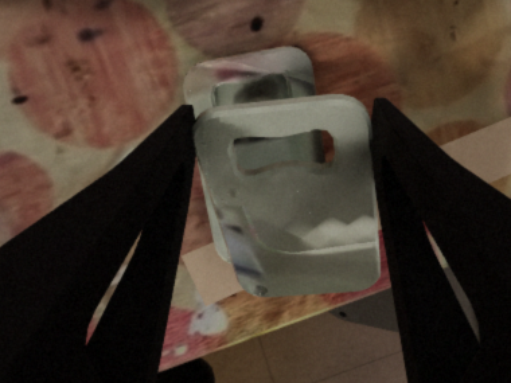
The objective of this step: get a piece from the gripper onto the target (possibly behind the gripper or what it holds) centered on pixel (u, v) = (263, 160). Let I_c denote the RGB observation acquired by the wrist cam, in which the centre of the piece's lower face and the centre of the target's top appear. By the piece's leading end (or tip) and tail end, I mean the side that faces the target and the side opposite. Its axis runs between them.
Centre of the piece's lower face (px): (295, 204)
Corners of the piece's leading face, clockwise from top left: (185, 106), (367, 87), (380, 278), (243, 288)
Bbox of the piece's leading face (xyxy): [185, 87, 380, 288]
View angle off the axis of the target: 28°
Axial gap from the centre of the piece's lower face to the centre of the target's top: 33 mm
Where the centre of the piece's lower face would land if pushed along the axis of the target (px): (280, 154)
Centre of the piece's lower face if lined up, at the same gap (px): (274, 211)

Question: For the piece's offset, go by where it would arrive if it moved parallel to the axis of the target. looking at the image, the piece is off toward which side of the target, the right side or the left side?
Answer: the right side

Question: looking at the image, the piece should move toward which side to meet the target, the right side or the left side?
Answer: the left side

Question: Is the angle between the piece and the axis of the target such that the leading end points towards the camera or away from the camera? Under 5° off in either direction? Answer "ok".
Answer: Towards

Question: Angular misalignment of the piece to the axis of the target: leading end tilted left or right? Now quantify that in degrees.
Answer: Right, 13°

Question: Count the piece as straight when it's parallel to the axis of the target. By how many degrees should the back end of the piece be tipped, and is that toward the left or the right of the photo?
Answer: 13°, toward the right.

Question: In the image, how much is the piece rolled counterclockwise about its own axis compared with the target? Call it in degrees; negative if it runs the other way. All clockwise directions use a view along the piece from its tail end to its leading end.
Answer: 1

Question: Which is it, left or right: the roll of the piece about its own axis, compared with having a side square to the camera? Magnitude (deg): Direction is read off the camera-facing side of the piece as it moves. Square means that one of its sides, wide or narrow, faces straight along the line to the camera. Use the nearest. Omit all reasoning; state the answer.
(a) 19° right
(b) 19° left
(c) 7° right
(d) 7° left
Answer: d
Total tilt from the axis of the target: 20°
